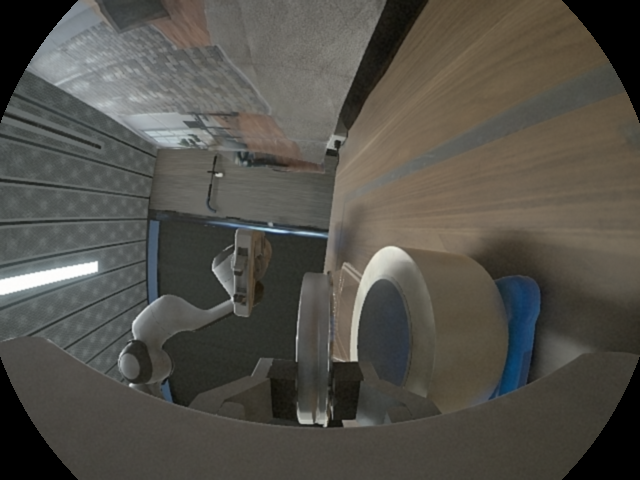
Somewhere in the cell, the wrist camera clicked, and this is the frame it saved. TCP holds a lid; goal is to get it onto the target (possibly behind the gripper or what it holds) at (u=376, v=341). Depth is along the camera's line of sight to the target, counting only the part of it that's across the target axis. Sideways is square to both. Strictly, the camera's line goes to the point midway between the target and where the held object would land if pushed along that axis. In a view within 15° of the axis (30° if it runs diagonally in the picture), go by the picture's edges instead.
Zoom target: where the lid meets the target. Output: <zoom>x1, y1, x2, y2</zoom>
<zoom>220, 110, 590, 480</zoom>
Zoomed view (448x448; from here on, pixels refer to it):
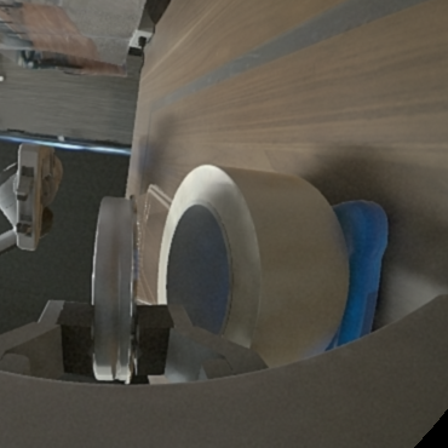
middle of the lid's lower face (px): (131, 289)
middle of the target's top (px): (189, 280)
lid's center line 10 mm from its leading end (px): (108, 288)
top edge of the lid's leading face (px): (133, 198)
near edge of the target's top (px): (259, 274)
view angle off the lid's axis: 86 deg
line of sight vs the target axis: 67 deg
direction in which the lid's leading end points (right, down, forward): [1.00, 0.04, 0.01]
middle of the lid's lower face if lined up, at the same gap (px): (129, 279)
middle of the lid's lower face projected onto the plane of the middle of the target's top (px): (194, 289)
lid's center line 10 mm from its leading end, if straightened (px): (108, 288)
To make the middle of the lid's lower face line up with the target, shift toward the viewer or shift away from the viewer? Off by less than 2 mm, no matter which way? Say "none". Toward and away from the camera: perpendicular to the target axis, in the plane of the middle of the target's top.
away
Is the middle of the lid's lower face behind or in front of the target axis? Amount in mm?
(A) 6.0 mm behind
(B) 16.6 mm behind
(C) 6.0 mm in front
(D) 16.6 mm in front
C
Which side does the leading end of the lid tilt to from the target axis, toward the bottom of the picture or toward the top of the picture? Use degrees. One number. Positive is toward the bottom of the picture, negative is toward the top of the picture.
-1
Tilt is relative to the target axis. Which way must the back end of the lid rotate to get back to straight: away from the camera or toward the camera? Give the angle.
Toward the camera, 8°
